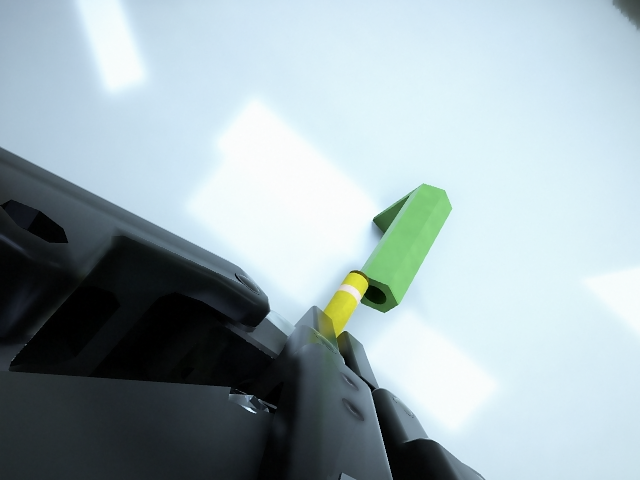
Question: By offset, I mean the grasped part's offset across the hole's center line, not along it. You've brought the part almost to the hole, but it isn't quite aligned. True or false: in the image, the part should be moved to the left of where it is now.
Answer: False

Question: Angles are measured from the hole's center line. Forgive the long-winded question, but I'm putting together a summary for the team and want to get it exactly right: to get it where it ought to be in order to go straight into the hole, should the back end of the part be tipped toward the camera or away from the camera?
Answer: Away

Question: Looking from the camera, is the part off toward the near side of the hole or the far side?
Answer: Near side
